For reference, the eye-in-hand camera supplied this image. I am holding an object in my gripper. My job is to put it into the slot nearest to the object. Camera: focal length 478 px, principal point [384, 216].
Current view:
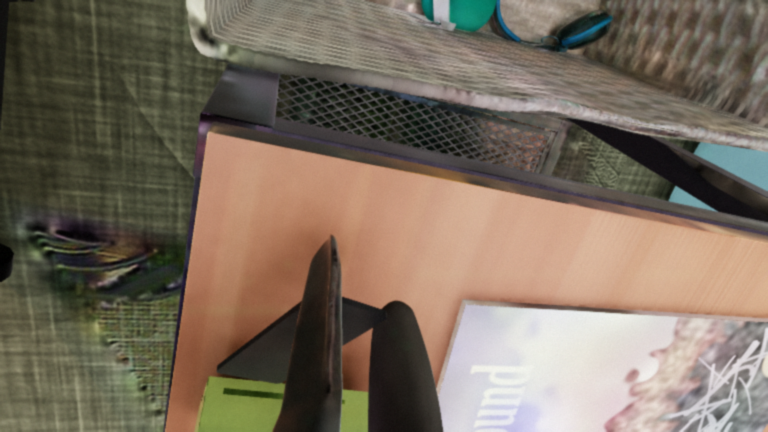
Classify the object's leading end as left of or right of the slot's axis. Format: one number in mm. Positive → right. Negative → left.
-5
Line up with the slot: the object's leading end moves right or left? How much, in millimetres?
5 mm right
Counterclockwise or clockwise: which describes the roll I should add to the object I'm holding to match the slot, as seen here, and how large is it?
Clockwise, 2°.
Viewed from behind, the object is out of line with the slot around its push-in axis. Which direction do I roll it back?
Clockwise
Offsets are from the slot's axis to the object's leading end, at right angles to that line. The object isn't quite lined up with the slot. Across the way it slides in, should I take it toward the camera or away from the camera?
away
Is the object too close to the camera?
Yes.
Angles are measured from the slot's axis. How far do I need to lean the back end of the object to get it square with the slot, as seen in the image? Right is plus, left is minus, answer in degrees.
-17°
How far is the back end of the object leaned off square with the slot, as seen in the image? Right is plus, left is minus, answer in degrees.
17°
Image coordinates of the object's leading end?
[248, 376]
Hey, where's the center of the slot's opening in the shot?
[254, 393]
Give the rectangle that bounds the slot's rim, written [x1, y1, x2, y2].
[222, 387, 284, 399]
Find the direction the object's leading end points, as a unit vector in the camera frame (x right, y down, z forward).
[-0.63, 0.51, 0.59]
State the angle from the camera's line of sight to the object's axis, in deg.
31
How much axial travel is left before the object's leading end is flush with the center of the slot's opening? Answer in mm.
36 mm
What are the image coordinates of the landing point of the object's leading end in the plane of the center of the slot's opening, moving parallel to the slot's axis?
[233, 408]
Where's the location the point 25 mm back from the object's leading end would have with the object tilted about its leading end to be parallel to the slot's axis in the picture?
[260, 347]
